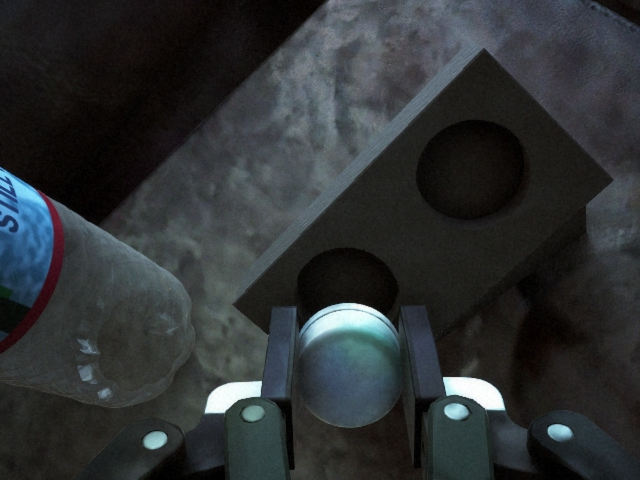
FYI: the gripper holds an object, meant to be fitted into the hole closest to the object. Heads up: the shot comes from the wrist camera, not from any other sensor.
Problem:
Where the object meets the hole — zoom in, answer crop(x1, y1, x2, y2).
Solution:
crop(240, 180, 490, 430)
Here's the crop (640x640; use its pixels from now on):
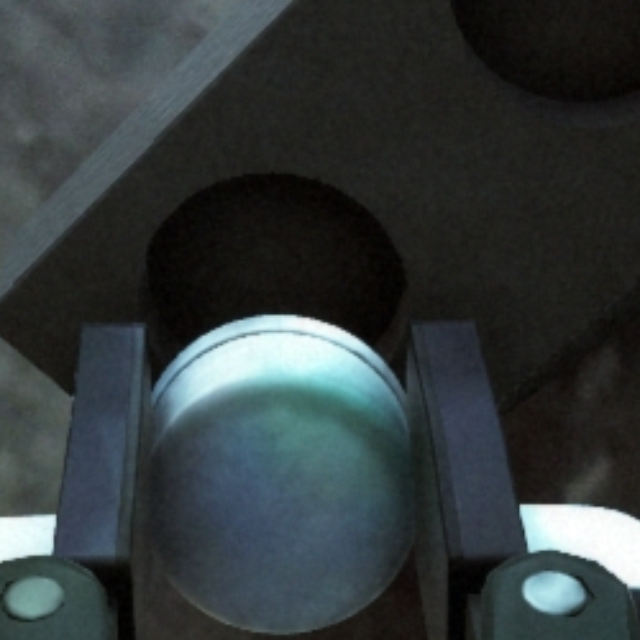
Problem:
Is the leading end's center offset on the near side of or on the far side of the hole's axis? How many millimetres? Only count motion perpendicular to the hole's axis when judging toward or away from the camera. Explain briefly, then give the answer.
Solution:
Leading end at [278, 446], hole at [272, 299]
Gap along the axis ≈ 14.1 mm
Pushed straight in, it lands at [282, 385]
Its miss has a component of 85.1 px to the far side
Scale that way ≈ 8.2 px/mm
Offset = 85.1 / 8.2 = 10.4 mm
Answer: 10.4 mm to the far side
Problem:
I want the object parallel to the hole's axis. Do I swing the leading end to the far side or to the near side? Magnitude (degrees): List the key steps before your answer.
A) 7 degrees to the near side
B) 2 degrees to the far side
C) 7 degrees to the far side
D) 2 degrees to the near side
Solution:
Leading end at [278, 446]
10 mm back along its center line: [281, 483]
If it were straight, that would be at [274, 494]
The difference has a component of 11.1 px to the near side
At about 8.89 px/mm, that's 11.1 / 8.89 = 1.2 mm
Its back end leans asin(1.2 / 10) = 7° that way, so its leading end points to the far side
Answer: A
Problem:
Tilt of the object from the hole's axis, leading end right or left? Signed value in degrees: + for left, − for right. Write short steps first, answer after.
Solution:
Leading end at [278, 446]
10 mm back along its center line: [281, 483]
If it were straight, that would be at [274, 494]
The difference has a component of 6.5 px right
At about 10.09 px/mm, that's 6.5 / 10.09 = 0.6 mm
Its back end leans asin(0.6 / 10) = 3° that way, so its leading end points left
Answer: 3
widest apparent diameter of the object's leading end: 276 px
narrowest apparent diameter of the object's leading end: 258 px
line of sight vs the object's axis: 22 degrees
